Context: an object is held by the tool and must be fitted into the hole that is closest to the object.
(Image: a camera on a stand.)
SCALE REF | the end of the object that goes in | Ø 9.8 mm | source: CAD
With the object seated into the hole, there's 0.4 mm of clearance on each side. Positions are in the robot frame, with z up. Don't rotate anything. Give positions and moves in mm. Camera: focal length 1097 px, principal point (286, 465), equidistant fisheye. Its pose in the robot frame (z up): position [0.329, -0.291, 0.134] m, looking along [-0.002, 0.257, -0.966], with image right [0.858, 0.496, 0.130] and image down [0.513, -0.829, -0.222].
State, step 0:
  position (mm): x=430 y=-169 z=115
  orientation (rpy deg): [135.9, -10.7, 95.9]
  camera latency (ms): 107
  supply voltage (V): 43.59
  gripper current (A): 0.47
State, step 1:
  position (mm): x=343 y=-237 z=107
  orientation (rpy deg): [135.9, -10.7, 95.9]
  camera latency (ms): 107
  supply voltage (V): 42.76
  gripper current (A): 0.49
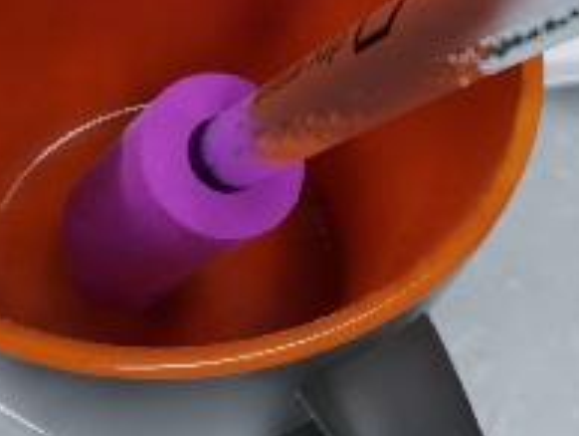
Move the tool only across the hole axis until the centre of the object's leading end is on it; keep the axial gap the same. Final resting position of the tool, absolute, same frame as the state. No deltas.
x=343 y=-237 z=107

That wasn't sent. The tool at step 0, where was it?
x=430 y=-169 z=115

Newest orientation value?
[135.9, -10.7, 95.9]
